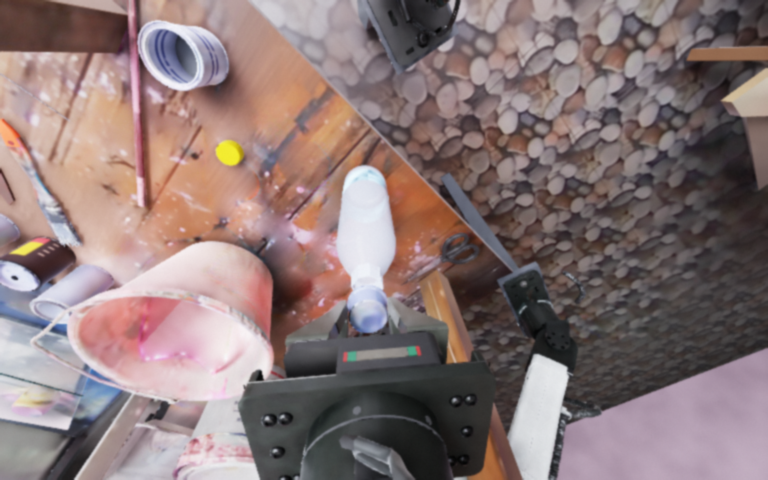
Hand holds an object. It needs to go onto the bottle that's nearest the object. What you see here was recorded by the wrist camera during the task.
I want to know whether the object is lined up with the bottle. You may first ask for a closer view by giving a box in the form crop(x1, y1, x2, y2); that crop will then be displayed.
crop(310, 240, 410, 340)
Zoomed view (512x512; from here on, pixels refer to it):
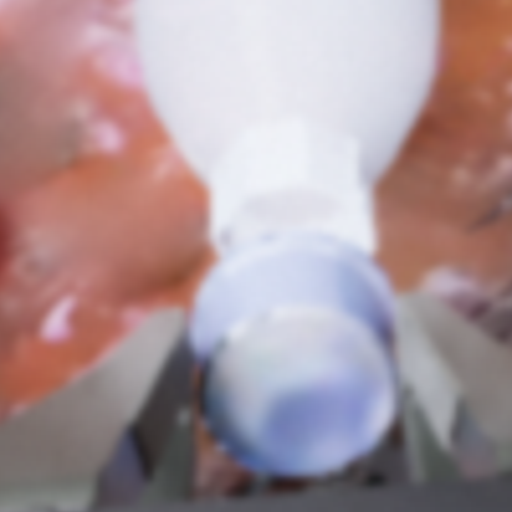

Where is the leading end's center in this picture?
[295, 321]

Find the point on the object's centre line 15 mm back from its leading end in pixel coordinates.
[298, 376]

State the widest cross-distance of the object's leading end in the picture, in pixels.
206 px

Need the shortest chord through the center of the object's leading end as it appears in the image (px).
176 px

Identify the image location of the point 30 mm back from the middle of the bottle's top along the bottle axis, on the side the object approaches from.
[296, 383]

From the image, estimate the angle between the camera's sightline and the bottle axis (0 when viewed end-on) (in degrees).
44°

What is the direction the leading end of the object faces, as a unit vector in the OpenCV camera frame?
[-0.08, -0.34, 0.94]

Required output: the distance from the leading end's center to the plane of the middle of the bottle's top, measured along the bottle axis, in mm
12.4 mm

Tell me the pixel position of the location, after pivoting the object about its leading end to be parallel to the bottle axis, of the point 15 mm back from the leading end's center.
[297, 395]

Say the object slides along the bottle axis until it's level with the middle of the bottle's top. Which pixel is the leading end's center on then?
[294, 265]

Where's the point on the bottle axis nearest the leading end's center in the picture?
[294, 296]

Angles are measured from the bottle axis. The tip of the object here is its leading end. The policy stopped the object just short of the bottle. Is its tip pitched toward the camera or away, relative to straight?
Its tip is pitched away from the camera.

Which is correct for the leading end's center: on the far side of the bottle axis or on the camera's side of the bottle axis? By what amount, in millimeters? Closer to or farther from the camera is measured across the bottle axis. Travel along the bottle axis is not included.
far side, 5.7 mm

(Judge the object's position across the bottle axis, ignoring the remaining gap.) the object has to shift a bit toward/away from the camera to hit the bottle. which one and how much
toward, 5.7 mm

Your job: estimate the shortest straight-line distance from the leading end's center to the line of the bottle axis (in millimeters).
5.7 mm
